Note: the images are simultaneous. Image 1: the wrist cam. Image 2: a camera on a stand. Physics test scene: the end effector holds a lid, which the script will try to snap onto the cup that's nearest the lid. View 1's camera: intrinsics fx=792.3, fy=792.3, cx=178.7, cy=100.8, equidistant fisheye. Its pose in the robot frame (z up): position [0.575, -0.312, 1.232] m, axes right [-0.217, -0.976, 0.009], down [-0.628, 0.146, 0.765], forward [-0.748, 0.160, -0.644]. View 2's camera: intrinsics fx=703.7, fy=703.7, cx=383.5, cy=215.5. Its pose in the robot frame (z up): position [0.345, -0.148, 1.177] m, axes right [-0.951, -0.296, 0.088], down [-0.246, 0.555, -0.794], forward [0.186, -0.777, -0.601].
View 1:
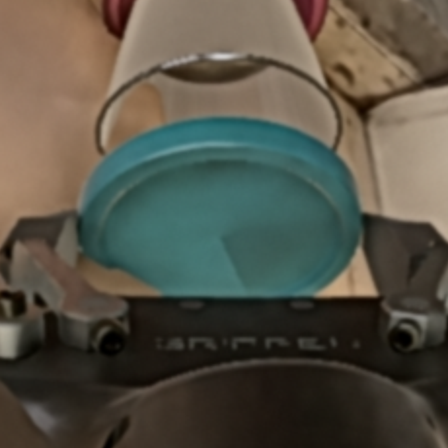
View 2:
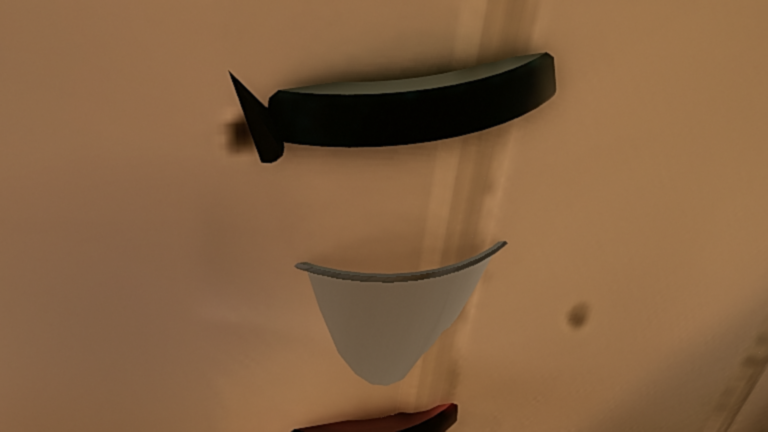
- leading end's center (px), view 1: [220, 220]
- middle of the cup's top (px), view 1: [219, 141]
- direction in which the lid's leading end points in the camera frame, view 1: [0.00, -0.67, 0.75]
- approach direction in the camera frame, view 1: [-0.01, -0.76, 0.64]
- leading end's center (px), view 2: [374, 57]
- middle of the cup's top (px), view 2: [369, 169]
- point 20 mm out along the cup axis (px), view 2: [376, 93]
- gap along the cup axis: 29 mm
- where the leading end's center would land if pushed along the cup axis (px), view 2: [365, 169]
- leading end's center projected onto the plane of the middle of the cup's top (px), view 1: [216, 140]
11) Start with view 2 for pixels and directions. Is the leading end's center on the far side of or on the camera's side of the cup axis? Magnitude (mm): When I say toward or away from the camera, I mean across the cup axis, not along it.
camera's side, 1 mm
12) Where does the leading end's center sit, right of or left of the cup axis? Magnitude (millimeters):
left, 1 mm
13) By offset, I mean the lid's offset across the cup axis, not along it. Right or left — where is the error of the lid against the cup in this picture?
Left
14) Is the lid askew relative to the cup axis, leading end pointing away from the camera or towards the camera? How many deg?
towards, 3.2°
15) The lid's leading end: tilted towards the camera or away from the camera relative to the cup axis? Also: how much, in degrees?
towards, 3.2°
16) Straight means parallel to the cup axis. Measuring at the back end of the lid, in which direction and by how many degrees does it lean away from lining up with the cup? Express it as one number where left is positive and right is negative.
+7.5°
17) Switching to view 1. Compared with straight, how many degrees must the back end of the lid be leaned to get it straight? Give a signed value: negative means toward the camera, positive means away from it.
+8.2°
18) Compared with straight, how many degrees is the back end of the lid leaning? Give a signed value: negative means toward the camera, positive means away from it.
-8.2°
